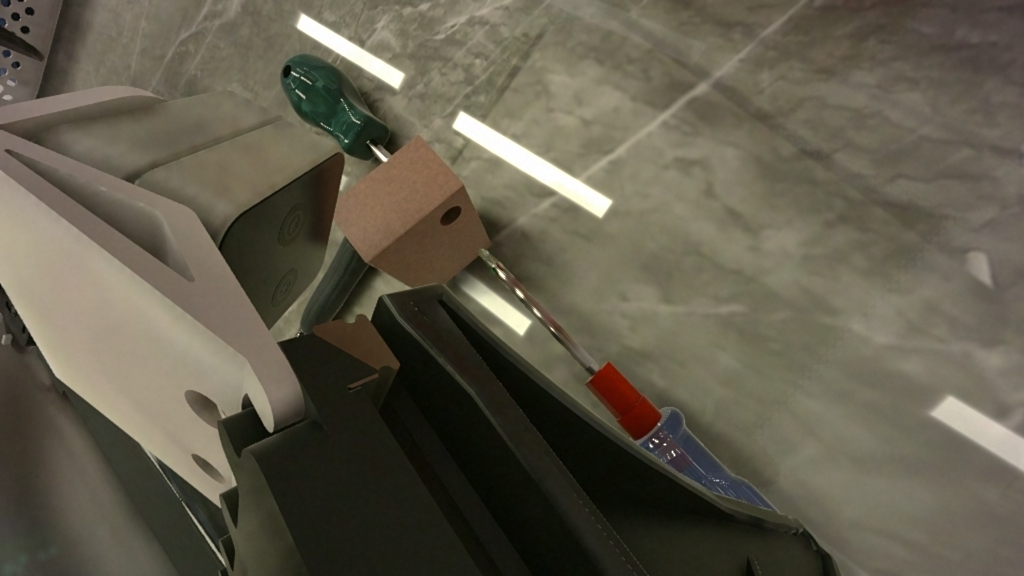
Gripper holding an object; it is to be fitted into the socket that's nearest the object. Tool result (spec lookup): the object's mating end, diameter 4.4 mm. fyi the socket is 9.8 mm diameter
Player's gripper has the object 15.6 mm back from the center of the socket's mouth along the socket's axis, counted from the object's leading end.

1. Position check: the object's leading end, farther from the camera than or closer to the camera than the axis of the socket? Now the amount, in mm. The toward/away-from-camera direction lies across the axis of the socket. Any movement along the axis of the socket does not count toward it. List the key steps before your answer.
Leading end at (478,248), socket at (450,216)
Gap along the axis ≈ 15.6 mm
Pushed straight in, it lands at (453,219)
Its miss has a component of 4.0 px farther from the camera
Scale that way ≈ 1.29 px/mm
Offset = 4.0 / 1.29 = 3.1 mm
Answer: 3.1 mm farther

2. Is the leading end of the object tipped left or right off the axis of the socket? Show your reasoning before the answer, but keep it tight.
Leading end at (478,248)
50 mm back along its center line: (574,349)
If it were straight, that would be at (569,353)
The difference has a component of 5.7 px right
At about 2.98 px/mm, that's 5.7 / 2.98 = 1.9 mm
Its tail end leans asin(1.9 / 50) = 2° that way, so its leading end points left
Answer: left

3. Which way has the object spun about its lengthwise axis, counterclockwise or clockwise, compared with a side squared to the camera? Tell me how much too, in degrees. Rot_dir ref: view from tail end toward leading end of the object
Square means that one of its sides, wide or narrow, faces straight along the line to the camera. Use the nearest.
Unclear from this view: probably between 26° clockwise and 14° counterclockwise. A closer look or another angle would help.

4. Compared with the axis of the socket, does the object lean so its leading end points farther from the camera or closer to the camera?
farther

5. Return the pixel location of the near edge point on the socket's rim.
(446,211)

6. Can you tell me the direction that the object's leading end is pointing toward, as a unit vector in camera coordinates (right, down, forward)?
[-0.66, -0.70, 0.27]

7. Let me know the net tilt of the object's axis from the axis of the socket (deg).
3
